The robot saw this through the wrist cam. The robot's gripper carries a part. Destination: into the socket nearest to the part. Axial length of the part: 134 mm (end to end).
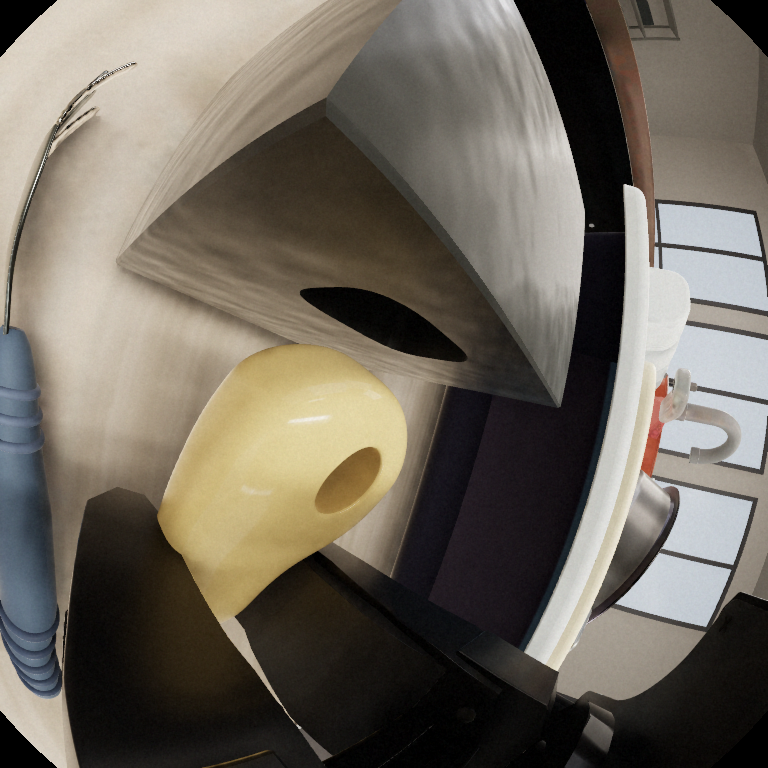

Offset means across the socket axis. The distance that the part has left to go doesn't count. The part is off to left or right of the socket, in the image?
Left
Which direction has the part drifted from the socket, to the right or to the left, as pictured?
It has drifted to the left.
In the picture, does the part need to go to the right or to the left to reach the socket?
It needs to go to the right.
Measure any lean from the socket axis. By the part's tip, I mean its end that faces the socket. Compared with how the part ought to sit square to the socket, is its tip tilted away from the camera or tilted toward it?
Toward it
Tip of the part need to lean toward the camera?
No
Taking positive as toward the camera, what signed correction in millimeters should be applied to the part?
-8.0 mm
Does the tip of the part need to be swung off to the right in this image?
No.
